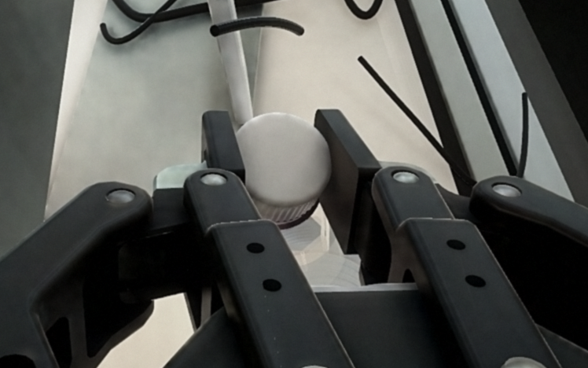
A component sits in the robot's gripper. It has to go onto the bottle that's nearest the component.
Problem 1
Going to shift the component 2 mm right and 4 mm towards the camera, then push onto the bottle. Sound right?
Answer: No. Swing the component's top 16° left and 9° away from the camera, pivoting on its leading end. Then make that move, and guide it straight on.
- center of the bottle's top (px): [290, 222]
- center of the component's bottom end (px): [270, 182]
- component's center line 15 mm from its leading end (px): [280, 159]
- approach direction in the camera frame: [0.22, 0.52, 0.83]
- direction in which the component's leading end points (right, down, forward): [-0.08, 0.44, 0.90]
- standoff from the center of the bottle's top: 18 mm
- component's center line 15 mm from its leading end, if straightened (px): [262, 154]
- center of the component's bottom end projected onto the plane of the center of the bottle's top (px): [278, 211]
